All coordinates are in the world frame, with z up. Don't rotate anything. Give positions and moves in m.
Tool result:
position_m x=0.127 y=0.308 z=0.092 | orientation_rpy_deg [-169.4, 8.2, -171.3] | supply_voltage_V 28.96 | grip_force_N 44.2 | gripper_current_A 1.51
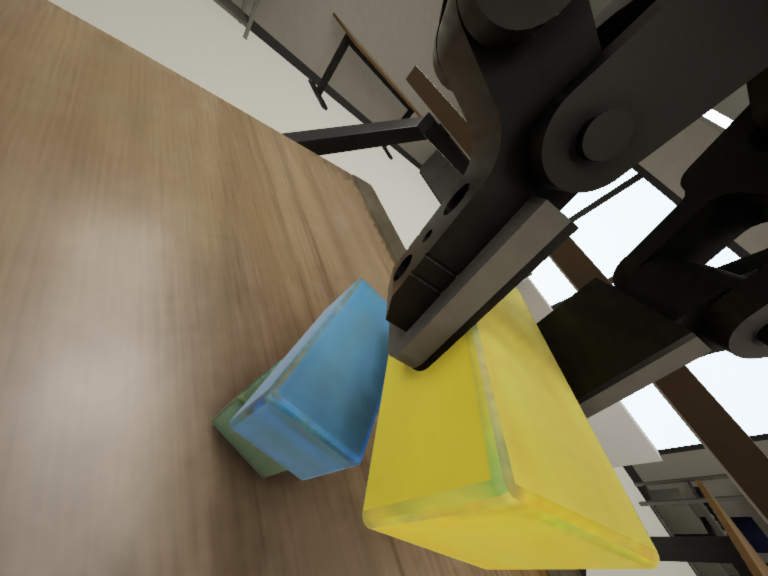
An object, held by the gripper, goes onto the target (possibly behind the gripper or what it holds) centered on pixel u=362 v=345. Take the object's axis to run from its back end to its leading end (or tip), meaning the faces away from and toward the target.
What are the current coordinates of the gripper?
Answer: x=0.127 y=0.308 z=0.092

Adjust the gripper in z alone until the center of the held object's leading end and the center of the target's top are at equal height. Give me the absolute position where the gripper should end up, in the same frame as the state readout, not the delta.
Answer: x=0.127 y=0.308 z=0.077
